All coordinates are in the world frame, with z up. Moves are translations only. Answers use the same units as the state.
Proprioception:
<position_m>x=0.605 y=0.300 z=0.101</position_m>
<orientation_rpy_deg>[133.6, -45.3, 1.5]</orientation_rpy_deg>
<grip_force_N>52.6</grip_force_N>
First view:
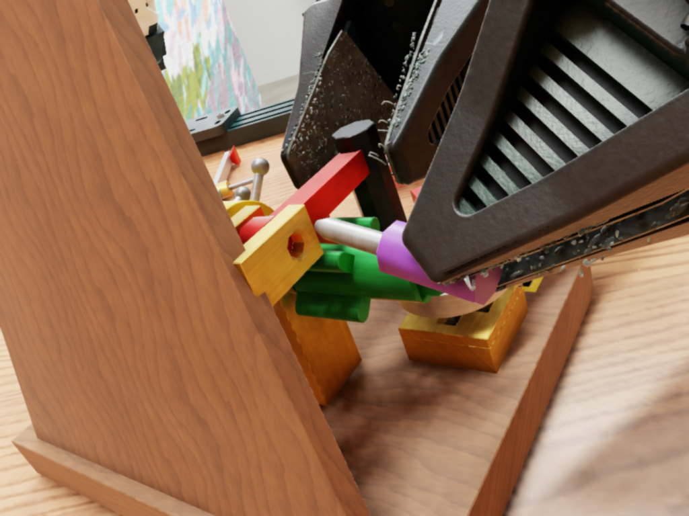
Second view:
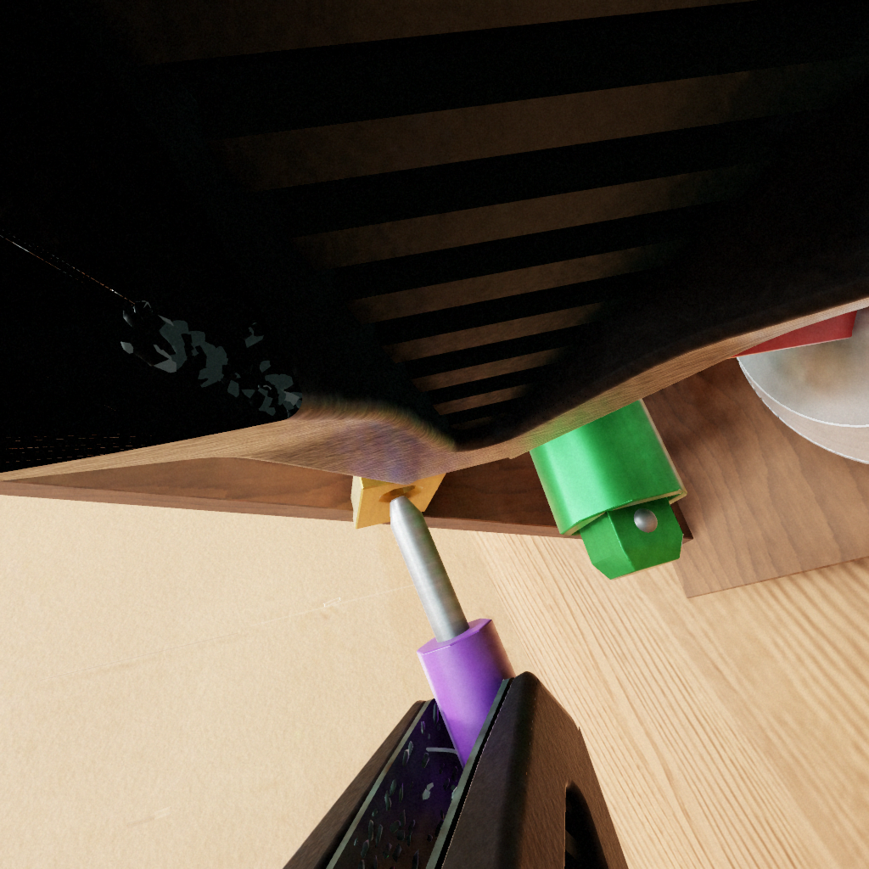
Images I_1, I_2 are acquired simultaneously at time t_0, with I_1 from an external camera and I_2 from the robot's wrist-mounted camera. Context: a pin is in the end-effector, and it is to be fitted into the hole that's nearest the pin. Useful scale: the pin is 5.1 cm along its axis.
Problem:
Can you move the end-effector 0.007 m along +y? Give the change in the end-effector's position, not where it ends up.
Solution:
x=0.000 y=0.007 z=0.000
